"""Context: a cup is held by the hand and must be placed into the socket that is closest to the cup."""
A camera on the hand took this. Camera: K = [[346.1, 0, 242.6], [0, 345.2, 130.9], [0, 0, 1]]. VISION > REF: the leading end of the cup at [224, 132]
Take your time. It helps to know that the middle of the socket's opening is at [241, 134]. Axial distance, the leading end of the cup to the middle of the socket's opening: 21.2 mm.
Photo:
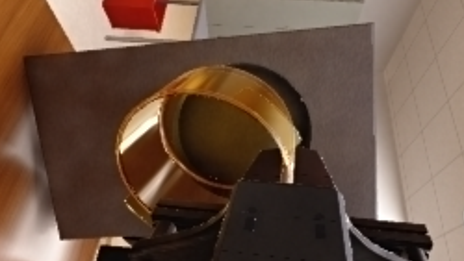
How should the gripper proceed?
Swing the cup's tail end 10° right and 19° toward the top of the picture, pivoting on its leading end. Shift the cup 8.1 mm right and 5.2 mm toward the bottom of the picture. Then slide it straight in.
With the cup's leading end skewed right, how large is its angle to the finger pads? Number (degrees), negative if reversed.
+4
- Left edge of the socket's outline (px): [172, 133]
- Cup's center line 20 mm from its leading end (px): [214, 151]
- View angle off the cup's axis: 34°
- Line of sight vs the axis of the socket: 12°
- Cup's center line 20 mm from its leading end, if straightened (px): [220, 140]
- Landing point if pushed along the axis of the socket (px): [228, 125]
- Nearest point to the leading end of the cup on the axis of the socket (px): [238, 141]
